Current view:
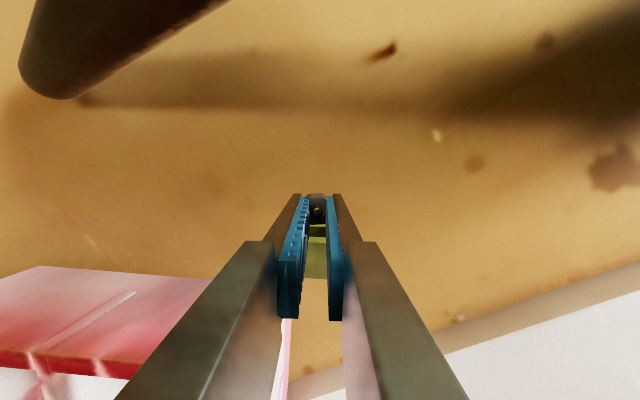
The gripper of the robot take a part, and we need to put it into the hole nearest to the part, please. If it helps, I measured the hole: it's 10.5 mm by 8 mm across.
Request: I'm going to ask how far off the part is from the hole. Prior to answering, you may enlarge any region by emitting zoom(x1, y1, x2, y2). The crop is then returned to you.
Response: zoom(250, 180, 360, 290)
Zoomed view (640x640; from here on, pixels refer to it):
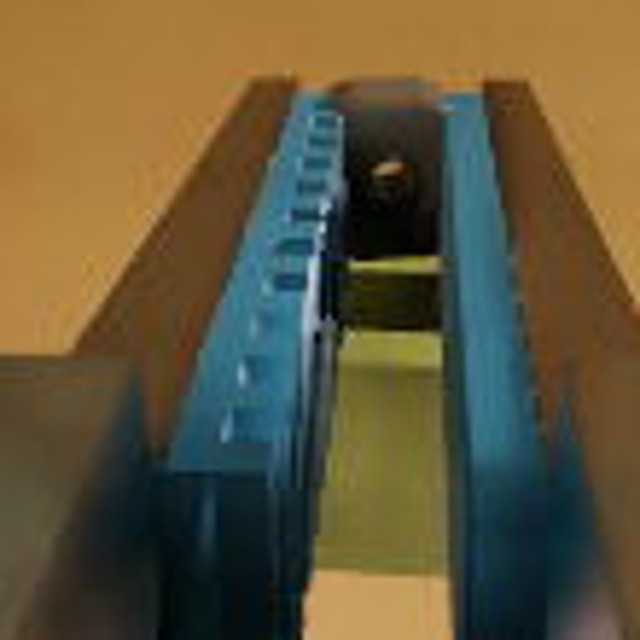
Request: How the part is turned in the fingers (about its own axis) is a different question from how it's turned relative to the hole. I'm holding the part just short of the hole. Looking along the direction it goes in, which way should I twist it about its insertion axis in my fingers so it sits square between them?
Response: Clockwise
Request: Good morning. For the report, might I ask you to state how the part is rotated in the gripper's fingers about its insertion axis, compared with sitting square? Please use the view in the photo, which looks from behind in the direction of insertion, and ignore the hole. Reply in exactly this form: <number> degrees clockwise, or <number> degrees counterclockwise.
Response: 8.2 degrees counterclockwise
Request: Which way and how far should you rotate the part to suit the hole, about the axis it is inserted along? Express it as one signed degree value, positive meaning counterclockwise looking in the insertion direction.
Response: -10.0°
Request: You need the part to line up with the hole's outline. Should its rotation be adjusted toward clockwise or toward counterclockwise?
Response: It should be adjusted toward clockwise.
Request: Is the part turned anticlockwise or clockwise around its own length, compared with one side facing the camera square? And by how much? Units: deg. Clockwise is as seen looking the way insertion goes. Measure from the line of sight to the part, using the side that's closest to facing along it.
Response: anticlockwise, 6.5°
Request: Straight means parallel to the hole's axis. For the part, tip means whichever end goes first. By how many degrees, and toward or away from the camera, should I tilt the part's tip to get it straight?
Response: 12.9 degrees, away from the camera.
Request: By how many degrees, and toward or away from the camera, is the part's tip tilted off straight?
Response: 12.9 degrees, toward the camera.
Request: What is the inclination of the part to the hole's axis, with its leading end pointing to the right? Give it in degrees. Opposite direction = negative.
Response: +1.3
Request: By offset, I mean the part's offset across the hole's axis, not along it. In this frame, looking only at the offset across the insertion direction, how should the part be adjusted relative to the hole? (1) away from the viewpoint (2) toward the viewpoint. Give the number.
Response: 1
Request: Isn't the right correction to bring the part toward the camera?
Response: No
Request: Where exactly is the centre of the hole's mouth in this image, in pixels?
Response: [384, 299]
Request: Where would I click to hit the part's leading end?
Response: [388, 242]
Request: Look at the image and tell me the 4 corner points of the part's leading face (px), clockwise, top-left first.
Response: [327, 226], [439, 220], [454, 259], [333, 266]
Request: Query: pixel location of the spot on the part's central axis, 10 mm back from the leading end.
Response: [388, 120]
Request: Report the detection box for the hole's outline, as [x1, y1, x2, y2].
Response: [320, 267, 445, 334]
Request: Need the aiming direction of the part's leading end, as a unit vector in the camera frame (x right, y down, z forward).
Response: [0.00, 0.94, 0.33]
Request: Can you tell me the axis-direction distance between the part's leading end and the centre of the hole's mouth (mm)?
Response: 12 mm
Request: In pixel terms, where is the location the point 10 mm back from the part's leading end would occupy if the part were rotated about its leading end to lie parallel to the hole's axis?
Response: [391, 134]
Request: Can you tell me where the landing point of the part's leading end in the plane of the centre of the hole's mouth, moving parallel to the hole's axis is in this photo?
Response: [386, 353]
